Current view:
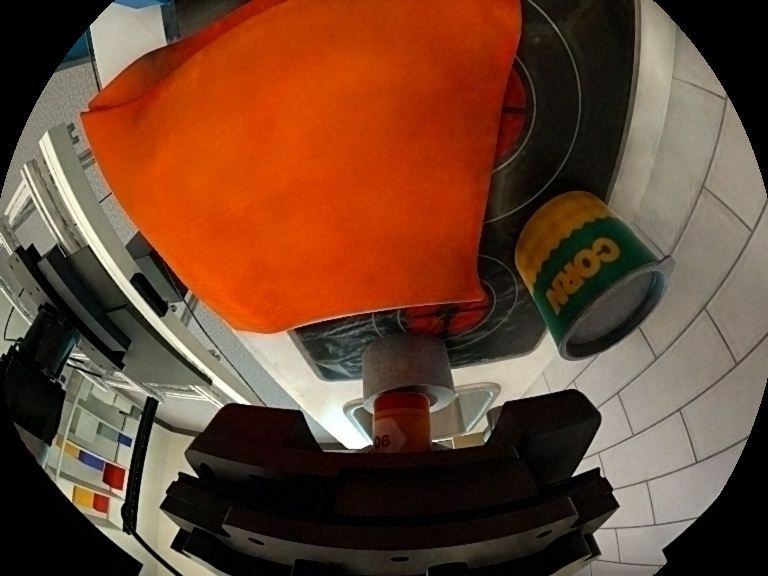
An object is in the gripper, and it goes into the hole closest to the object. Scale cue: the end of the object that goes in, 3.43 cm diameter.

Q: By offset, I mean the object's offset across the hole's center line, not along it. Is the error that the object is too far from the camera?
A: No

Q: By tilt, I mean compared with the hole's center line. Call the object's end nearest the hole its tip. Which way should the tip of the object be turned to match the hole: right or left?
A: Left

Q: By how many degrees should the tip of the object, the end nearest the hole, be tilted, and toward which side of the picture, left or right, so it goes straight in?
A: 4° to the left

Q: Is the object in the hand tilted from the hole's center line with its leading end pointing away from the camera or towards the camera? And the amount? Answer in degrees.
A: 1° towards

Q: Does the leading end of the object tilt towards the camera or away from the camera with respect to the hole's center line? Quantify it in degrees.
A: 1° towards
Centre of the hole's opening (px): (410, 403)
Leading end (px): (401, 400)
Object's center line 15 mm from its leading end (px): (401, 423)
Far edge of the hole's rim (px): (410, 412)
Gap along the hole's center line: 1.5 mm
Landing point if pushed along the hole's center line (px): (401, 398)
